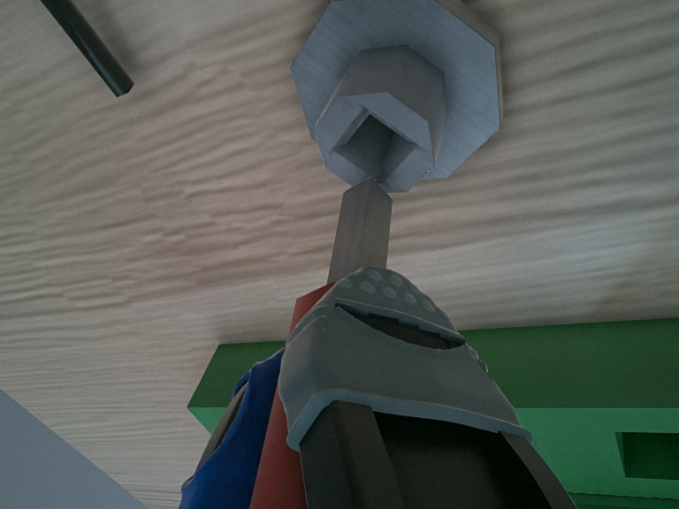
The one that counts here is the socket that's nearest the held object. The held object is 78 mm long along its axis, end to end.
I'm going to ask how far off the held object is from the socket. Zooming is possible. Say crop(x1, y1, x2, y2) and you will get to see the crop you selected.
crop(190, 40, 460, 310)
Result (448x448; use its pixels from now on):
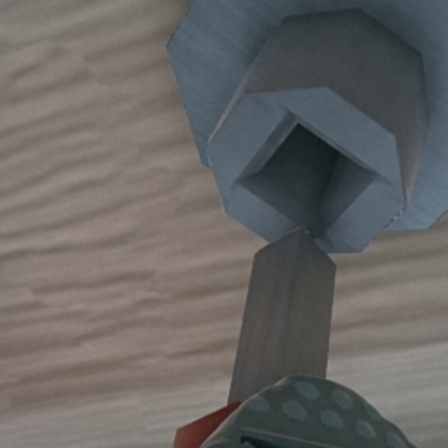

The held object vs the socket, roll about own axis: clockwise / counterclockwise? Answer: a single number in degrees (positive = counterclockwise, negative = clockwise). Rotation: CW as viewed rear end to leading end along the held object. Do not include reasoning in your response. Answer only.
-19

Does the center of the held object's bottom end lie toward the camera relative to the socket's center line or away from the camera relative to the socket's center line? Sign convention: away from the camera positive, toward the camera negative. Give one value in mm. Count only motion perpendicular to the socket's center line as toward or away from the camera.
8.6

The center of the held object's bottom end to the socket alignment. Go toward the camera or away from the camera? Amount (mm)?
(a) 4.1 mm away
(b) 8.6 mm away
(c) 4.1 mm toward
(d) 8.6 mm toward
d

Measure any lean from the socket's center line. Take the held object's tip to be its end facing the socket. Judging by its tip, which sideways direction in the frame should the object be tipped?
Right

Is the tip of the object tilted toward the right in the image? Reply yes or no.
no

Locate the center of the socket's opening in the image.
x=305, y=177

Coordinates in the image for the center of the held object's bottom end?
x=296, y=250

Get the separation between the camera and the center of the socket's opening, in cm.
12.6 cm

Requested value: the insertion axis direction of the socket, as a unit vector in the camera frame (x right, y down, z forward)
[0.26, -0.68, 0.68]

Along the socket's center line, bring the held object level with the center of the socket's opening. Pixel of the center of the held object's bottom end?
x=302, y=235
